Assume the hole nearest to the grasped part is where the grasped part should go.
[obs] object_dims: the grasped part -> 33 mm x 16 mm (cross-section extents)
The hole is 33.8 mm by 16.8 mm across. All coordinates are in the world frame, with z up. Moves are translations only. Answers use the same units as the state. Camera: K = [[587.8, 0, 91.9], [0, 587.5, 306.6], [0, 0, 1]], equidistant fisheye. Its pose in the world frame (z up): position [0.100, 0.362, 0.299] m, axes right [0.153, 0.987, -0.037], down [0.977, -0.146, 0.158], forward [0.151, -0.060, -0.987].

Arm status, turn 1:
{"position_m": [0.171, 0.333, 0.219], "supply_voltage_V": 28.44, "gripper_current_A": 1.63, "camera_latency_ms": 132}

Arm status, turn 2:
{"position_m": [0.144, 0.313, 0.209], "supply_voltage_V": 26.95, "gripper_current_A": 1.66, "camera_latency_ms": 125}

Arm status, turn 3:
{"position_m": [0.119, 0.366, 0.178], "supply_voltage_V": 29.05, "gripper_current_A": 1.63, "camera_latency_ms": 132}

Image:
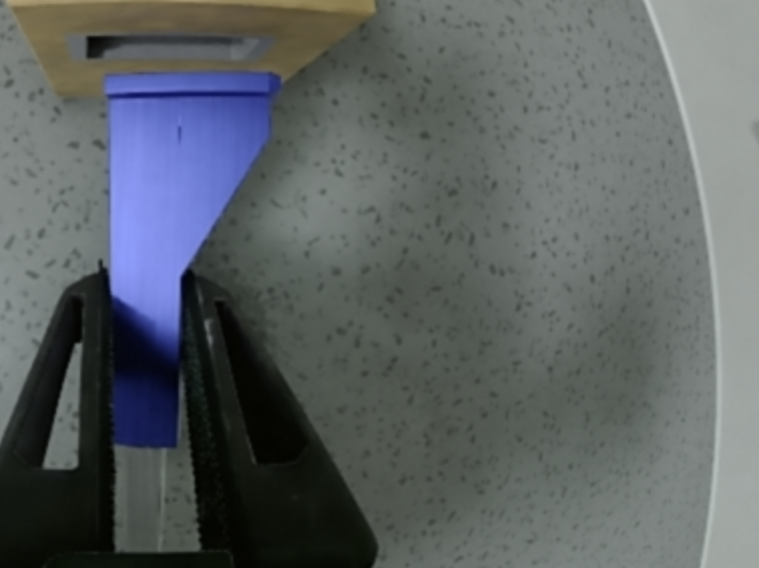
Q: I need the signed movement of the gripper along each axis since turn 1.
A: [-0.052, 0.033, -0.041]
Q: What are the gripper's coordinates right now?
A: [0.119, 0.366, 0.178]
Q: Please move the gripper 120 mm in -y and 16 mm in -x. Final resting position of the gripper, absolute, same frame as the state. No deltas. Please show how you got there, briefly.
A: Now at [0.119, 0.366, 0.178]
Move by [-0.016, -0.120, 0.000]
x: 0.119 - 0.016 = 0.103
y: 0.366 - 0.120 = 0.246
z: 0.178 + 0.000 = 0.178
Final answer: [0.103, 0.246, 0.178]
